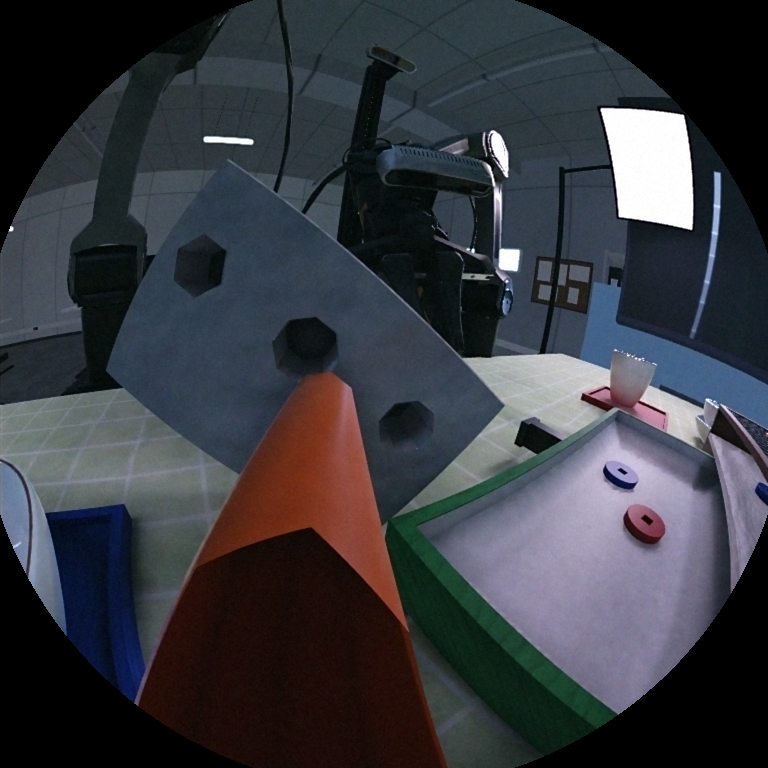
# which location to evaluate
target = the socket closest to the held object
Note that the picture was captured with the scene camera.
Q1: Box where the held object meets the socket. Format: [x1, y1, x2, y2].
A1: [220, 180, 640, 600]
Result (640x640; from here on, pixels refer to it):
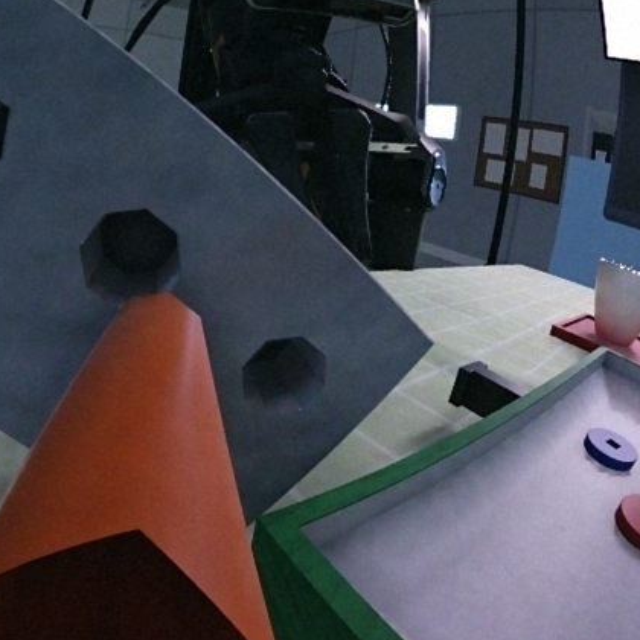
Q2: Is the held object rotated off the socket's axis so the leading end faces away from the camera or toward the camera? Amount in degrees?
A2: 8 degrees away
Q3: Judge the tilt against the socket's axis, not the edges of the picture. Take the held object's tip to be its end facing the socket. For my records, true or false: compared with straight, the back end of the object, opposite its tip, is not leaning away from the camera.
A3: True
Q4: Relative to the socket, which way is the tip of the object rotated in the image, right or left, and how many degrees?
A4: Right, 4 degrees
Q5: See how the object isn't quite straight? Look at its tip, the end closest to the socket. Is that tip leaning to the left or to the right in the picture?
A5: Right
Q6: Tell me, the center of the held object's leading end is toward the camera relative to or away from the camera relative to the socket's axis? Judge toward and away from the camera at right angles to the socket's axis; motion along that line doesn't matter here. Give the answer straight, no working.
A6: Away
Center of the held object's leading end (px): (155, 340)
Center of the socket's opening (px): (130, 260)
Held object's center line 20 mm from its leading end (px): (147, 383)
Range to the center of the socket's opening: 7.9 cm
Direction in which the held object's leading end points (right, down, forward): [-0.16, -0.21, 0.97]
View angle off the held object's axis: 16 degrees
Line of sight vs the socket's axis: 14 degrees
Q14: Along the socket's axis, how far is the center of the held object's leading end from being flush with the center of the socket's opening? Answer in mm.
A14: Unclear from nearly end-on: probably 6 to 17 mm. A look from the side would help.
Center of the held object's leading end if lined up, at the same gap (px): (126, 274)
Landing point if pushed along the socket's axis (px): (156, 320)
